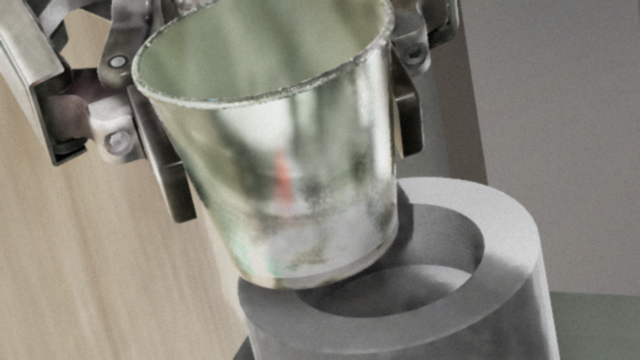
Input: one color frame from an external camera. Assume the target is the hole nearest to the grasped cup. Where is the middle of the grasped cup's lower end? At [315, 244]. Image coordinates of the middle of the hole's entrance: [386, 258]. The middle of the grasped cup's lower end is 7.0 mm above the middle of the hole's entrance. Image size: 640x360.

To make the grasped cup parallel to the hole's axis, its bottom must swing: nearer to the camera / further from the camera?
further
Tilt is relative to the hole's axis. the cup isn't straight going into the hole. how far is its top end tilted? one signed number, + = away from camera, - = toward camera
+2°
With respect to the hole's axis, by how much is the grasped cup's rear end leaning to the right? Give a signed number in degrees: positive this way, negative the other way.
-1
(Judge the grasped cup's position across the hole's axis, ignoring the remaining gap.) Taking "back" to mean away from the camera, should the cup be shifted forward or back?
forward
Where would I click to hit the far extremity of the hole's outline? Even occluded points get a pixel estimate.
[373, 207]
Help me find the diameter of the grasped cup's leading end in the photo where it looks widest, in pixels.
170
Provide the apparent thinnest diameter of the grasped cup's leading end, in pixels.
85
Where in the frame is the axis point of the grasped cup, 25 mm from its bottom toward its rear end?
[295, 166]
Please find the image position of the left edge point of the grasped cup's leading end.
[232, 264]
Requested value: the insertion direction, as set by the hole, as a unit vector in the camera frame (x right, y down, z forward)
[0.20, 0.84, 0.50]
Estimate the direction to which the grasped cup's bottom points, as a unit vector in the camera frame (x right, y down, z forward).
[0.21, 0.86, 0.47]
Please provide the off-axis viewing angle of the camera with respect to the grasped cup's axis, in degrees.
60
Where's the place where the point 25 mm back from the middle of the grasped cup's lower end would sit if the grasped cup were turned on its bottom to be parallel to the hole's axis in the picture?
[297, 167]
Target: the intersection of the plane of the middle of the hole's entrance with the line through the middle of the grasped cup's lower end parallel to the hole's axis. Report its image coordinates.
[320, 265]
